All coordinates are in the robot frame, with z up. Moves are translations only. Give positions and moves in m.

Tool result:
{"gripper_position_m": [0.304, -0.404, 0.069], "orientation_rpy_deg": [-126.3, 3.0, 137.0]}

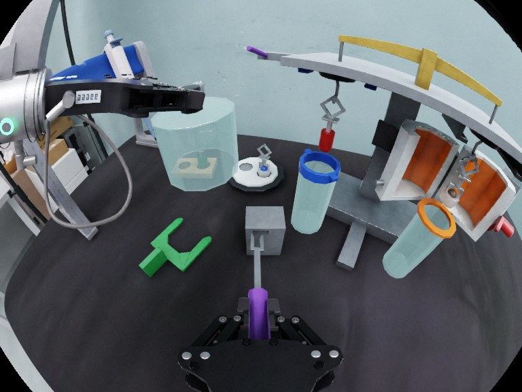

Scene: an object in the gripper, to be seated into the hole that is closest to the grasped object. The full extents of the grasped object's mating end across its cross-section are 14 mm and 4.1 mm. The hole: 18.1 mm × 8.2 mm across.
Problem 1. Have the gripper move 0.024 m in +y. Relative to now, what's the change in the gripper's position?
[0.000, 0.024, 0.000]

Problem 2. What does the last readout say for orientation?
[-126.3, 3.0, 137.0]
